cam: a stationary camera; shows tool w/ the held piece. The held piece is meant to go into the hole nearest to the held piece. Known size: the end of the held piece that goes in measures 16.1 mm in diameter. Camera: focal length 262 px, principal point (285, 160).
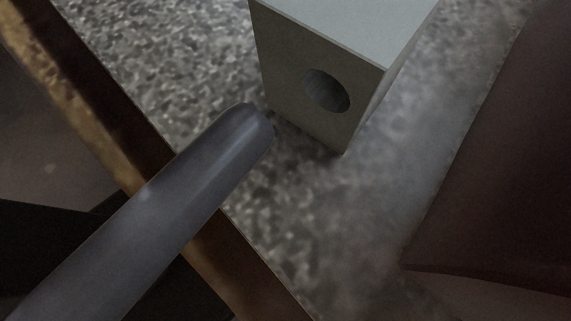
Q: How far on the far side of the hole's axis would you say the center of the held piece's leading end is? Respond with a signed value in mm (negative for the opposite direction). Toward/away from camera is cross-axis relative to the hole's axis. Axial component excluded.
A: -1
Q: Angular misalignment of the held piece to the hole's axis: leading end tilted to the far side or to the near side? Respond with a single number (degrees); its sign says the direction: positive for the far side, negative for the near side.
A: 7
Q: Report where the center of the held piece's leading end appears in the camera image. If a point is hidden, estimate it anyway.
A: (255, 121)
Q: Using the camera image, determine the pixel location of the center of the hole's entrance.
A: (324, 92)
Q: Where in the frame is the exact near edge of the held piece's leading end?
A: (261, 111)
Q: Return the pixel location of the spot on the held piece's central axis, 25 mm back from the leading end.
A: (190, 189)
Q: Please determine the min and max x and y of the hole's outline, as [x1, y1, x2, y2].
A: [301, 68, 349, 113]
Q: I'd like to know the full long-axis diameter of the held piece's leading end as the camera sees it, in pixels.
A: 53
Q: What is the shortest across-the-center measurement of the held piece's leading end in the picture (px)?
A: 21
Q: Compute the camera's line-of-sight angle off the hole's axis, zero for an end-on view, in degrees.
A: 60
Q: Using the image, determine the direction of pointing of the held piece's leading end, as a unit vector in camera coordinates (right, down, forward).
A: [0.59, -0.71, 0.37]
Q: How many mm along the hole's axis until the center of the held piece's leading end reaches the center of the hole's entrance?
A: 21 mm
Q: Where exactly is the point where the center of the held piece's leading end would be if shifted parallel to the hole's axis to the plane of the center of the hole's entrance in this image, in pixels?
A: (300, 69)
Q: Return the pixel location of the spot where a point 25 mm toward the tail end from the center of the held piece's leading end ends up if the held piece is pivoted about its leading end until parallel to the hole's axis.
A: (194, 193)
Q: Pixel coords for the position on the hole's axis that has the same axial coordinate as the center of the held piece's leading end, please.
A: (282, 145)
